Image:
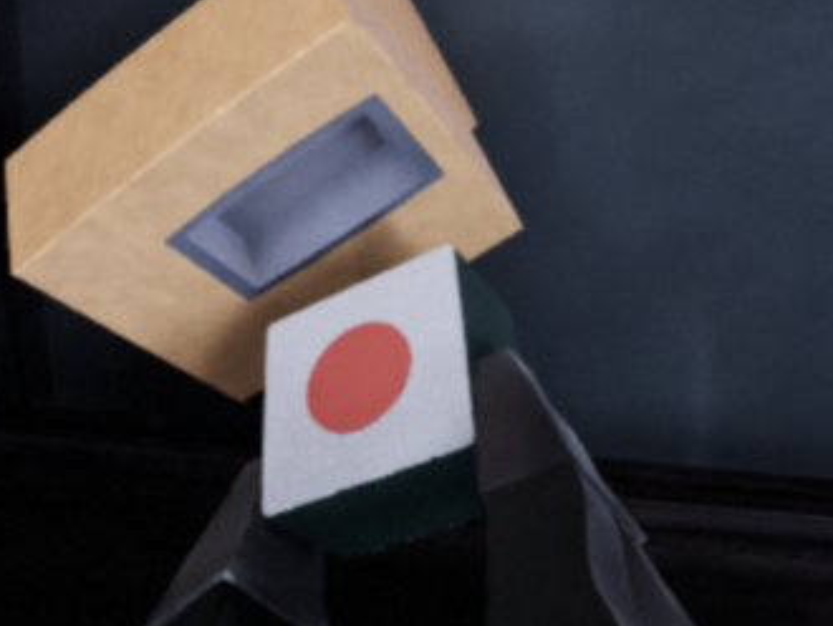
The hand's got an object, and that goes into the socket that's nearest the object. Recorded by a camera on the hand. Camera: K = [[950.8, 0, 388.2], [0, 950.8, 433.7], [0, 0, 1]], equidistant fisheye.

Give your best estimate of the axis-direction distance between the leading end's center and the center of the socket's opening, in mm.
19.0 mm
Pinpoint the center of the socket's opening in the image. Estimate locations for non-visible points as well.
[306, 205]
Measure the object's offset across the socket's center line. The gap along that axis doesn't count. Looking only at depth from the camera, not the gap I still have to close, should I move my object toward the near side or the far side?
Toward the near side.
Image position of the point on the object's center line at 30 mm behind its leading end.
[398, 474]
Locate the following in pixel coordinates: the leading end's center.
[388, 316]
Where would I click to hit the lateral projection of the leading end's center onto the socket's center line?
[336, 288]
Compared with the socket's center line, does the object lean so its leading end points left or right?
right
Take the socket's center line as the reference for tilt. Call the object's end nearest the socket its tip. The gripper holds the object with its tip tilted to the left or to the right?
The tip is tilted to the right.
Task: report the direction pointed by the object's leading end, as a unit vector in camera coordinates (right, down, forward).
[-0.05, -0.85, 0.52]
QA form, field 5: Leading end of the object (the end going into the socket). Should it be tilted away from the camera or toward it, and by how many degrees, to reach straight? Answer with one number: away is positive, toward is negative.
-4°
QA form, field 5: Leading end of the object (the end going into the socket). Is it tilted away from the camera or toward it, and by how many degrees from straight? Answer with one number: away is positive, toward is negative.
4°
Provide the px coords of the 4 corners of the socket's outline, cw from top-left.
[182, 234], [362, 108], [427, 180], [259, 289]
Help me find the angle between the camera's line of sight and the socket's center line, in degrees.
46 degrees
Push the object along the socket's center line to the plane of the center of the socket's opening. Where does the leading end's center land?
[357, 236]
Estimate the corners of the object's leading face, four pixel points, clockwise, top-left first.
[266, 325], [452, 240], [511, 308], [335, 380]
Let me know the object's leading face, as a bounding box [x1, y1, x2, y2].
[266, 240, 511, 380]
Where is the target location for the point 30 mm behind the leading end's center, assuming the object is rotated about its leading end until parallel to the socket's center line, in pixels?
[447, 468]
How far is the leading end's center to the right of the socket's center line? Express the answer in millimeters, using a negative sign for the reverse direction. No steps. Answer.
6.4
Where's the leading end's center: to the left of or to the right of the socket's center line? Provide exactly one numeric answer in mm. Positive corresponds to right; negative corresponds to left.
6.4
